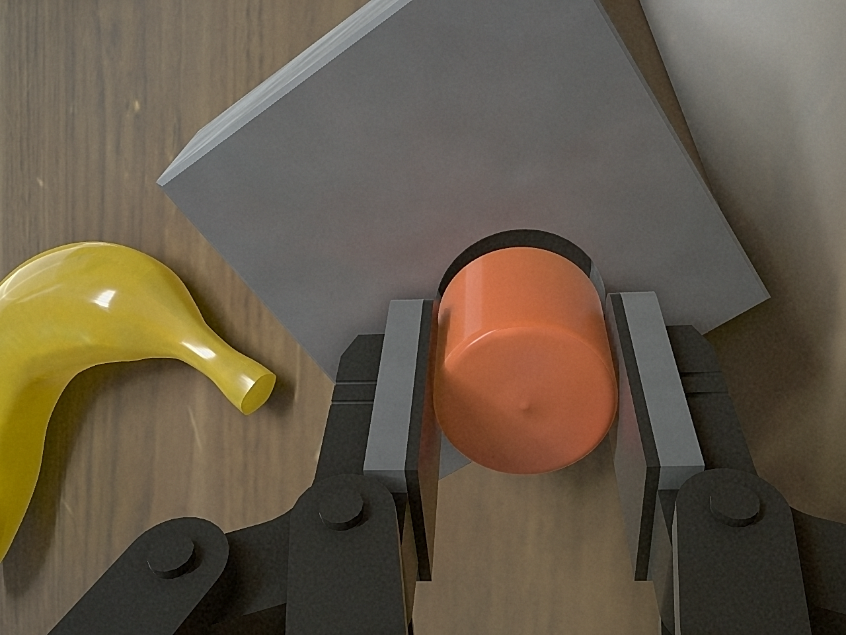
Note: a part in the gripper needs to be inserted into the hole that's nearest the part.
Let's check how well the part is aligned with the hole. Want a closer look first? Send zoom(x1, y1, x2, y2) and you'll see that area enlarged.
zoom(320, 140, 640, 460)
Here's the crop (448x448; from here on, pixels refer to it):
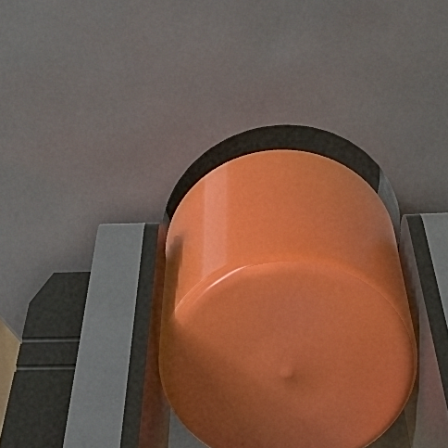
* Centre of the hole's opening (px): (280, 235)
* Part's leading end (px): (279, 253)
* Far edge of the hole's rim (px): (299, 334)
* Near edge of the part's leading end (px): (260, 150)
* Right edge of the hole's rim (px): (399, 212)
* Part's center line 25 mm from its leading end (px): (287, 373)
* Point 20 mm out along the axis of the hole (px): (297, 324)
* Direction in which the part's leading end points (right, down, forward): [0.07, -0.48, 0.88]
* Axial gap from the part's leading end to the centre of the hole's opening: 1.2 mm
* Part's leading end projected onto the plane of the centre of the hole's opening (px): (278, 248)
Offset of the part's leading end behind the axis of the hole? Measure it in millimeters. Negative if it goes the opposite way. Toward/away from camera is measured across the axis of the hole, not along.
1.7
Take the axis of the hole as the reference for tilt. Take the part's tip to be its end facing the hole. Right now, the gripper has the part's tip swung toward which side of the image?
Right
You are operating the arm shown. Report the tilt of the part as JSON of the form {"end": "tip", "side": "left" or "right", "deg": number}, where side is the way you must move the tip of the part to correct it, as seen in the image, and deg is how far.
{"end": "tip", "side": "left", "deg": 3}
